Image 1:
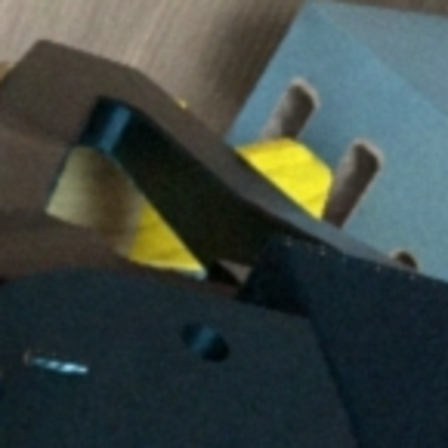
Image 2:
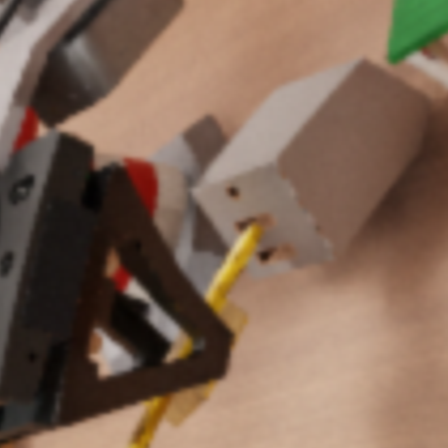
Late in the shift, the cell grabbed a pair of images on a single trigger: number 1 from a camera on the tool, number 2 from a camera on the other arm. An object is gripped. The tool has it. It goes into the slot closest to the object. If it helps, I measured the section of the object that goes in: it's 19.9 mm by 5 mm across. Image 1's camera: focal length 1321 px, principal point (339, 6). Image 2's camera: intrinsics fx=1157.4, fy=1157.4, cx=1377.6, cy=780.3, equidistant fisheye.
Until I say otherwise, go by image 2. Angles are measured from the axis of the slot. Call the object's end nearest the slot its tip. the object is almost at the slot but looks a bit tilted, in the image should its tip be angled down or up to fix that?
its tip should be angled down.

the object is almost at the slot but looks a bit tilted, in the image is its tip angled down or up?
its tip is angled up.

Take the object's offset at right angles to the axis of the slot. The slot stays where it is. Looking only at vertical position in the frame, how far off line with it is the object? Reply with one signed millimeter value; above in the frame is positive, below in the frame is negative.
-2 mm

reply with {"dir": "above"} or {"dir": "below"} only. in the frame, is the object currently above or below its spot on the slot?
{"dir": "below"}

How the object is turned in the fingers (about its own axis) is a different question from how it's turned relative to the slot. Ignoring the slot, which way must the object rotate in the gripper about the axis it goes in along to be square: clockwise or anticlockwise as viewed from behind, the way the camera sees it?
clockwise

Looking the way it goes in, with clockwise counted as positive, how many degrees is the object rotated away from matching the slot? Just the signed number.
-18
